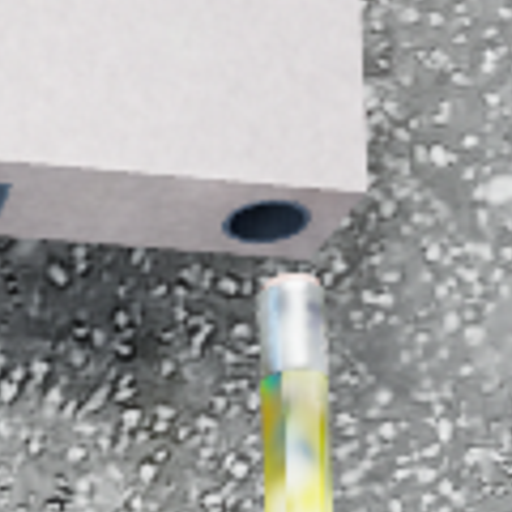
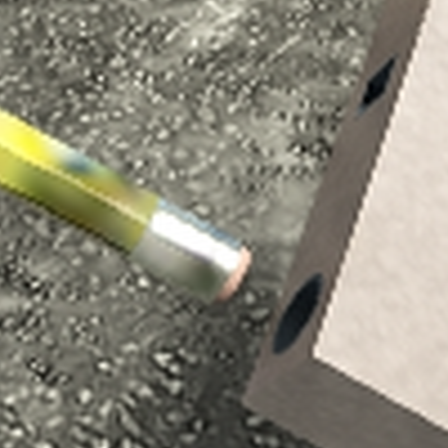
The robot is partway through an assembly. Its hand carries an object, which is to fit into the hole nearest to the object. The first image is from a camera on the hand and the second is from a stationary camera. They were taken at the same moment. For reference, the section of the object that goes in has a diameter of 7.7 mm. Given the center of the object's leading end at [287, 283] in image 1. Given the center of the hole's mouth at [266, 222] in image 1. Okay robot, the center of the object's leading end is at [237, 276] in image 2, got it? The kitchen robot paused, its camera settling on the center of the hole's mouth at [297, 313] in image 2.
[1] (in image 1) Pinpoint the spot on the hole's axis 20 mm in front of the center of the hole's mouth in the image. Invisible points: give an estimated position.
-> [273, 390]
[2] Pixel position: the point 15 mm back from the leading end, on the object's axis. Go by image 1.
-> [291, 412]
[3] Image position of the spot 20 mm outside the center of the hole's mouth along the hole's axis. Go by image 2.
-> [137, 225]
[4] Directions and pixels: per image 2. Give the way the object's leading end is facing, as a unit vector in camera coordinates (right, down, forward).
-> [0.88, 0.48, 0.04]
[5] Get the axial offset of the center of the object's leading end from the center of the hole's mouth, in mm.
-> 8
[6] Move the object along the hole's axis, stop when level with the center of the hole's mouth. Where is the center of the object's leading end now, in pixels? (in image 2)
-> [306, 314]
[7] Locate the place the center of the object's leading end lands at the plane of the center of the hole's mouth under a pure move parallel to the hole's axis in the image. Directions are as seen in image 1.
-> [284, 211]
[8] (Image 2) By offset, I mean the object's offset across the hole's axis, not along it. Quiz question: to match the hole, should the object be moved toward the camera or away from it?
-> Away from it
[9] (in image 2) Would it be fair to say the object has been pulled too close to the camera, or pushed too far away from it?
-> pulled
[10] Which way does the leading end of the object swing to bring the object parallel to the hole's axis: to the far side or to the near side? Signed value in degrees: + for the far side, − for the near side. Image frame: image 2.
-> 1
